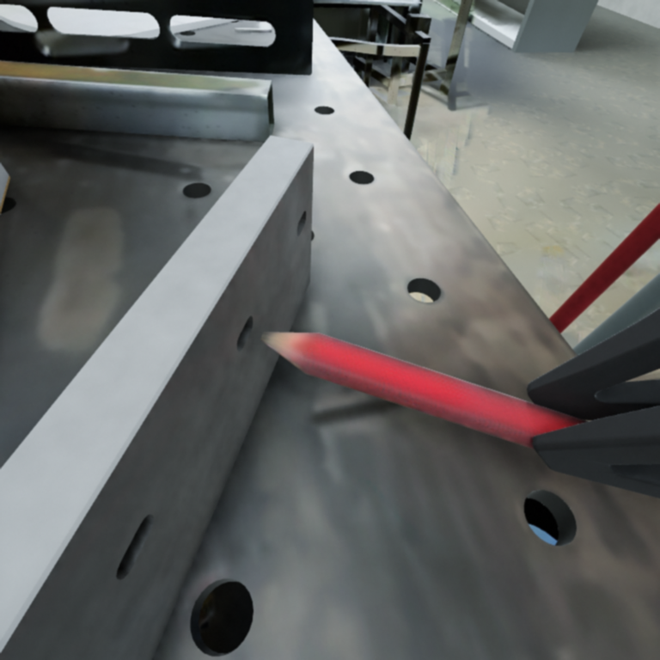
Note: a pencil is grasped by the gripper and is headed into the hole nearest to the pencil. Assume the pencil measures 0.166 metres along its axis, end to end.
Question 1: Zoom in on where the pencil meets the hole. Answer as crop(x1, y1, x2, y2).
crop(190, 250, 390, 450)
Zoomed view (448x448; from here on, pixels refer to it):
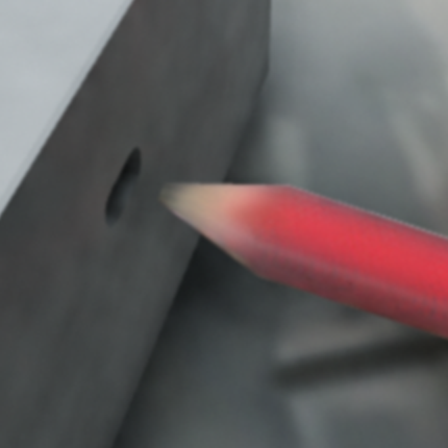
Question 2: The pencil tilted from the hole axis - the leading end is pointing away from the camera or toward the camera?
toward
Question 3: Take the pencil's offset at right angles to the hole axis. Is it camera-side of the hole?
No.
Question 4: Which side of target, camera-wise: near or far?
Far.
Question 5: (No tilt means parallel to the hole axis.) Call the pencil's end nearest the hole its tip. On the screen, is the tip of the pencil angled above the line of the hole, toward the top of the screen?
Yes
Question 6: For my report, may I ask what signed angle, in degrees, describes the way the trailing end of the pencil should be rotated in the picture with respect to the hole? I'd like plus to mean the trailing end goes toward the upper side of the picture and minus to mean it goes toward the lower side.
+4°
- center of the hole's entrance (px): (123, 187)
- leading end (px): (161, 192)
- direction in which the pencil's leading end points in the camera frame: [-0.95, -0.31, 0.02]
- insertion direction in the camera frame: [-0.97, -0.23, 0.11]
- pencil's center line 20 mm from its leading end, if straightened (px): (313, 230)
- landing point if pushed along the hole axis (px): (139, 187)
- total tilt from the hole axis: 7 degrees
